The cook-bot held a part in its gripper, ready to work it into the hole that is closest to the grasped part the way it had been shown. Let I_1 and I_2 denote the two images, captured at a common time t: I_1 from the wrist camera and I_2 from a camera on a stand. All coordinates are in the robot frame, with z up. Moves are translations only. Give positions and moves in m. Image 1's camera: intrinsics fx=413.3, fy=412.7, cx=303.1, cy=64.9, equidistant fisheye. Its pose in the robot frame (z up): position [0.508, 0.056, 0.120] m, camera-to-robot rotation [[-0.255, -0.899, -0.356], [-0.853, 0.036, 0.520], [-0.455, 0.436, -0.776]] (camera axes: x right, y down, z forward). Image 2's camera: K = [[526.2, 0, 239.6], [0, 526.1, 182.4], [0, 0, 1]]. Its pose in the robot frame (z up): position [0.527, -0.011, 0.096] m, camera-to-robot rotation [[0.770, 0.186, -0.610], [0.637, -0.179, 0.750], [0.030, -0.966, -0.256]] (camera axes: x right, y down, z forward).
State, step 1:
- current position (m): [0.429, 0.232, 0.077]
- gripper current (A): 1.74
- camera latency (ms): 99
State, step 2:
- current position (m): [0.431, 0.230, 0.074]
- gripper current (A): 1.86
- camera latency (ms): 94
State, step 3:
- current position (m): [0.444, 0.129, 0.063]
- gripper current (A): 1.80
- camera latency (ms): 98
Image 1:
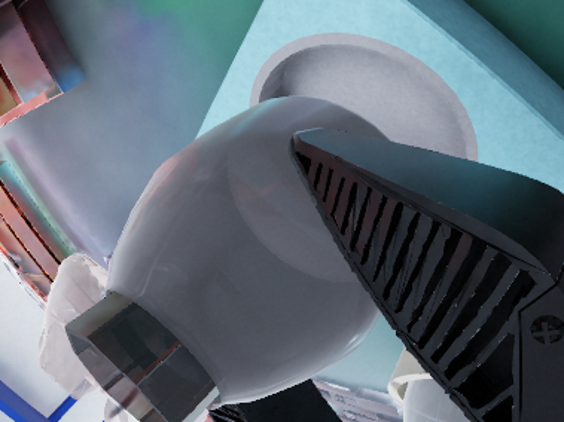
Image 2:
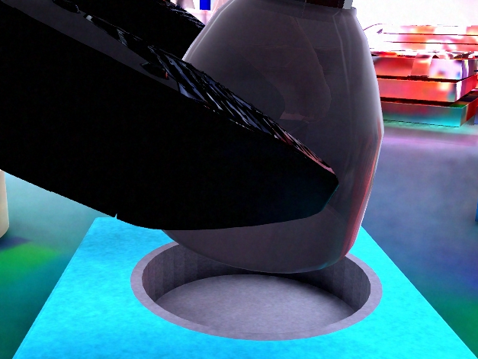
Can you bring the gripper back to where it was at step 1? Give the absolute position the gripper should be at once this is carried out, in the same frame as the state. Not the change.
[0.429, 0.232, 0.077]
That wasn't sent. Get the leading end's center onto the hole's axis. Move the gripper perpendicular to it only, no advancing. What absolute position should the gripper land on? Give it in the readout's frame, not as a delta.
[0.453, 0.120, 0.063]
